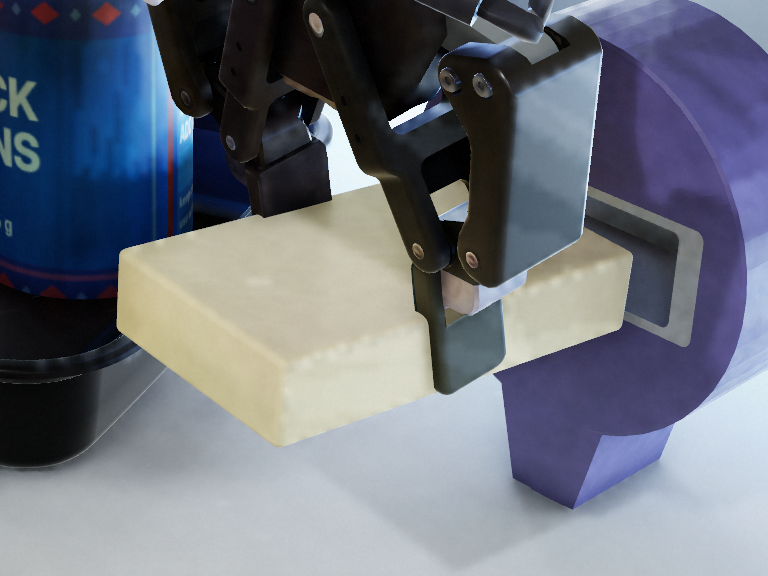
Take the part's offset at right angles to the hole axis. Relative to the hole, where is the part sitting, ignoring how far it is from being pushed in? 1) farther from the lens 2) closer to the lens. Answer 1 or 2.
1
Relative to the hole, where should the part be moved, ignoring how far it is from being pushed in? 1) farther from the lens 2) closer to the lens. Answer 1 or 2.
2
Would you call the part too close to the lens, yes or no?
No
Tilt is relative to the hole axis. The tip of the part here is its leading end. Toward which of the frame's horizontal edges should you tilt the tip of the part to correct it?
Toward the top edge
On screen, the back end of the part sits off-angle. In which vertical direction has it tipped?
Up
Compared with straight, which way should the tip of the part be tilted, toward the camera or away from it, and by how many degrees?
Away from the camera, 3°
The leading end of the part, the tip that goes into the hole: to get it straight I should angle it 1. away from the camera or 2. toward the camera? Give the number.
1
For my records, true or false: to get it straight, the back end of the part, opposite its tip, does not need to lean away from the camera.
True
